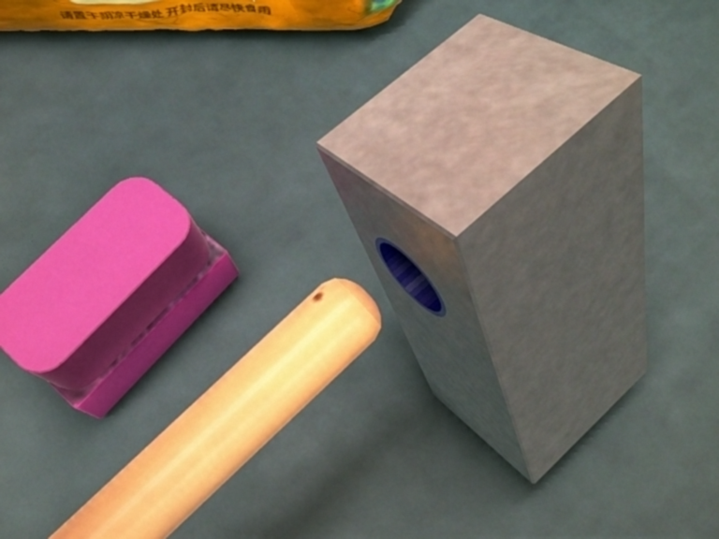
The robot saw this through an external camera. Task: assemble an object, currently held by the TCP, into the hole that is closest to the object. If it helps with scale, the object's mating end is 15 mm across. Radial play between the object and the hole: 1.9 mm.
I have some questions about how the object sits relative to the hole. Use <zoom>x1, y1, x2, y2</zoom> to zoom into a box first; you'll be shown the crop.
<zoom>170, 120, 550, 500</zoom>
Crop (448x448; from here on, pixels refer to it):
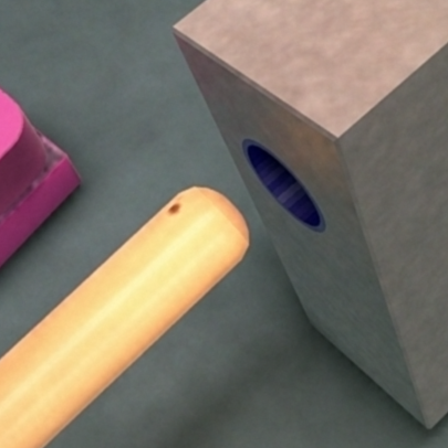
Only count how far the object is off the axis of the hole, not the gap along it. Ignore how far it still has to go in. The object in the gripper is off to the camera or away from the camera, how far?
To the camera, 8.5 mm.
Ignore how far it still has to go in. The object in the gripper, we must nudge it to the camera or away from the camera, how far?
Away from the camera, 8.5 mm.
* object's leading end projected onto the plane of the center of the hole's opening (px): (280, 164)
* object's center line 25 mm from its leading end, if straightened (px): (116, 306)
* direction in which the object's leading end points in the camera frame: [0.73, -0.68, 0.09]
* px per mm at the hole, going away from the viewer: 1.4
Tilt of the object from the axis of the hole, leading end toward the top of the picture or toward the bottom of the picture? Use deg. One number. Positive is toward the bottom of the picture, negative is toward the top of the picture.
-2.3
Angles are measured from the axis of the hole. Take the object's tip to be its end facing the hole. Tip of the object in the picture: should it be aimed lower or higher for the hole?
lower
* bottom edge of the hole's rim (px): (318, 226)
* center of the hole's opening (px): (283, 186)
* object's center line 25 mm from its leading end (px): (120, 310)
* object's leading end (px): (232, 205)
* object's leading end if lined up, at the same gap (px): (237, 225)
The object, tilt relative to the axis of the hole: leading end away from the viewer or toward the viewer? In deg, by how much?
toward, 7.0°
